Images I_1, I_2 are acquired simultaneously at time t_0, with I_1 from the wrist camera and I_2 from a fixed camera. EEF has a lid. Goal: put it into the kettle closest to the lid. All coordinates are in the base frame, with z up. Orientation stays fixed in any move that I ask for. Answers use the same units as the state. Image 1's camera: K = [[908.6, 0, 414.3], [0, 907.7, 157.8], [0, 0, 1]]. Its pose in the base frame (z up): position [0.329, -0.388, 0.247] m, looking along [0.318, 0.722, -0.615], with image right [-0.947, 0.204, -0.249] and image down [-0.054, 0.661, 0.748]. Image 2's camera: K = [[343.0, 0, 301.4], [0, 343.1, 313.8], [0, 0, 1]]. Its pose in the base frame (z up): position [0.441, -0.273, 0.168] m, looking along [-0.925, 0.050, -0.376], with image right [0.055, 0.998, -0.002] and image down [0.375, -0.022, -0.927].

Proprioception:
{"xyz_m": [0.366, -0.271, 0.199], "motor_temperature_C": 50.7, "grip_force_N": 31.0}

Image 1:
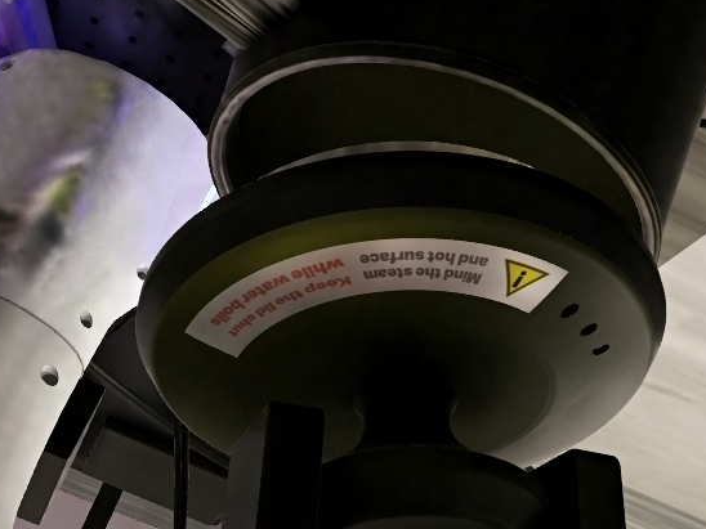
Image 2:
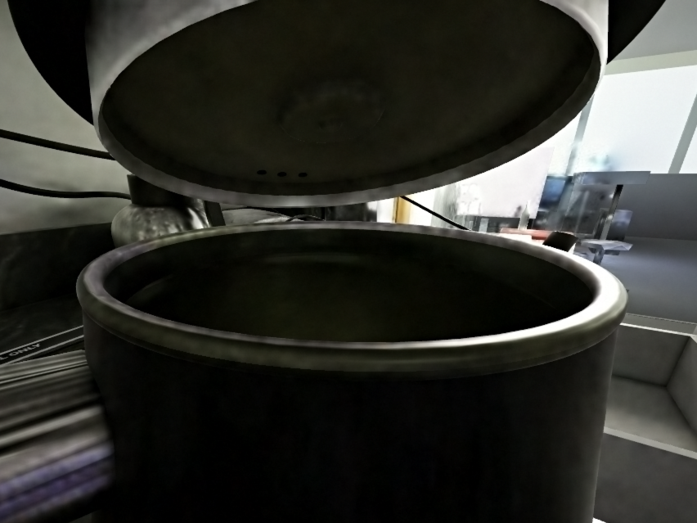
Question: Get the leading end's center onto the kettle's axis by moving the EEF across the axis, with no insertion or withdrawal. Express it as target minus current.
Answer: [0.000, 0.001, 0.000]

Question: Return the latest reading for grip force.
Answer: 31.0 N

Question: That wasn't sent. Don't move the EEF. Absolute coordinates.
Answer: [0.366, -0.271, 0.199]
